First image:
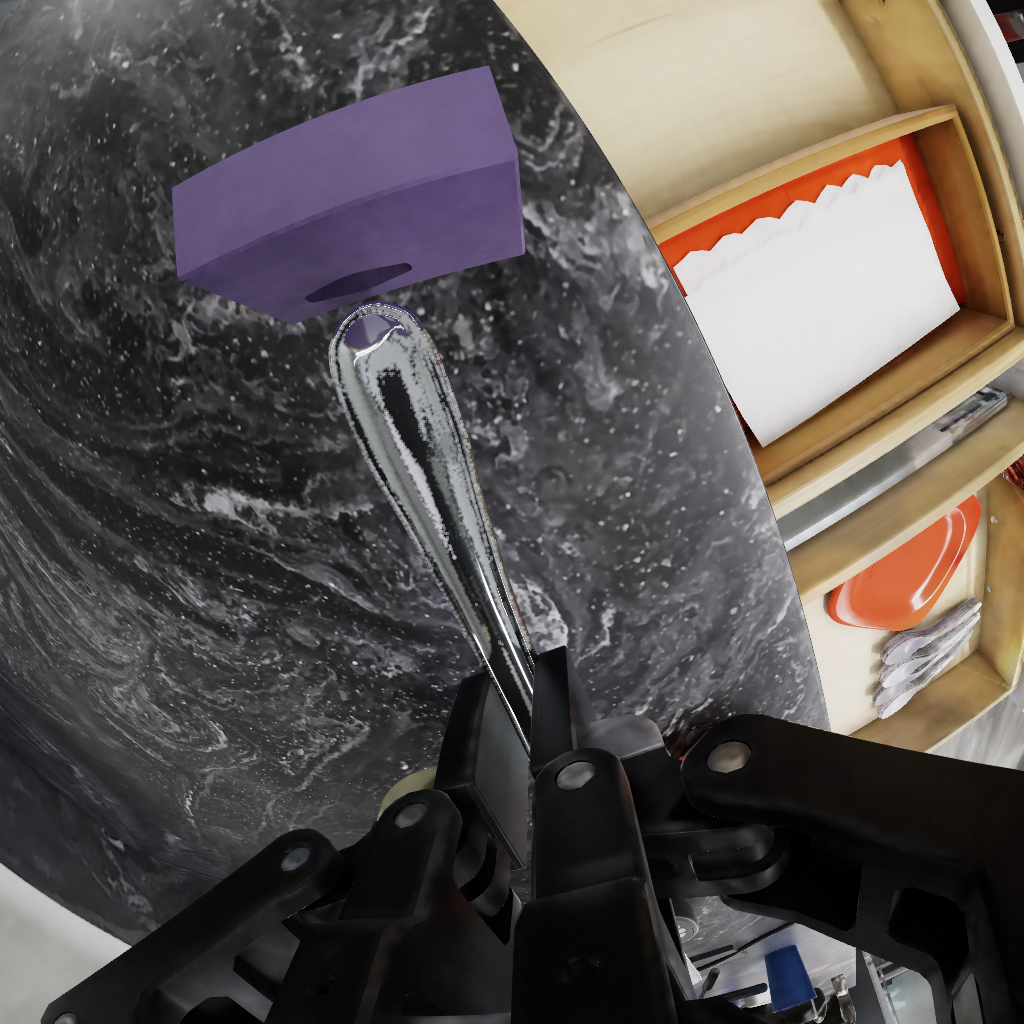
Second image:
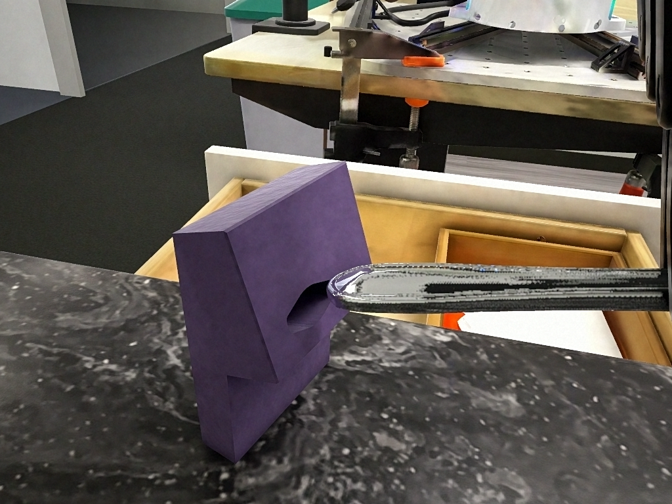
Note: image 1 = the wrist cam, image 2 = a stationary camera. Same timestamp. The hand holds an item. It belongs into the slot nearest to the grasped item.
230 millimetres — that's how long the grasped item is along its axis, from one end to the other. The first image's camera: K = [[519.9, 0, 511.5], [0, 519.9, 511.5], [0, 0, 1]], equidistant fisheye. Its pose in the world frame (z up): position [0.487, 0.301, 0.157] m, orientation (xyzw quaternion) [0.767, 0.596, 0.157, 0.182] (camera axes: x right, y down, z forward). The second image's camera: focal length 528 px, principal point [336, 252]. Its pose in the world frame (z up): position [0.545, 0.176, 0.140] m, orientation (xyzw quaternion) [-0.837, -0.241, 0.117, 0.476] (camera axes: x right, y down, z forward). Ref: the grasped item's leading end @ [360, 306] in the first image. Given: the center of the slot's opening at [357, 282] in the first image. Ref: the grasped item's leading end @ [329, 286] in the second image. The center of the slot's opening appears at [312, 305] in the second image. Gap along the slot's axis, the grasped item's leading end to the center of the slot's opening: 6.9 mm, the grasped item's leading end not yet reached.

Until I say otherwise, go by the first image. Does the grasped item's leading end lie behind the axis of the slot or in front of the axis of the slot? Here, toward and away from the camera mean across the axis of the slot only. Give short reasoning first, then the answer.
The first image: leading end at [360, 306], slot at [357, 282]
The second image: leading end at [329, 286], slot at [312, 305]
Let g be the gap along the axis, d the offset away from the first image's camera, and s the offset to the right in the first image
s ≈ -0.4 mm
In the first image it looks 4.4 mm out along the axis: 0.93 g + 0.36 d = 4.4
In the second image it looks -5.3 mm across the axis (down is positive): 0.96 d - 0.27 s = -5.3
Solving: g = 6.9 mm, d = -5.6 mm
Answer: In front
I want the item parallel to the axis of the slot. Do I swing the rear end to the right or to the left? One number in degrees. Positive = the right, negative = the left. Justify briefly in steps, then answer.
Leading end at [360, 306]
50 mm back along its center line: [463, 554]
If it were straight, that would be at [424, 568]
The difference has a component of 40.9 px to the right
At about 5.41 px/mm, that's 40.9 / 5.41 = 7.6 mm
Its rear end leans asin(7.6 / 50) = 9° that way, so its leading end points to the left
Answer: -9
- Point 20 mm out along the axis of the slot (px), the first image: [377, 377]
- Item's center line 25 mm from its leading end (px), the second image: [421, 285]
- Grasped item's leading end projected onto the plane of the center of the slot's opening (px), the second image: [309, 285]
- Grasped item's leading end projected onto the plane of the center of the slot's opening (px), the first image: [353, 273]
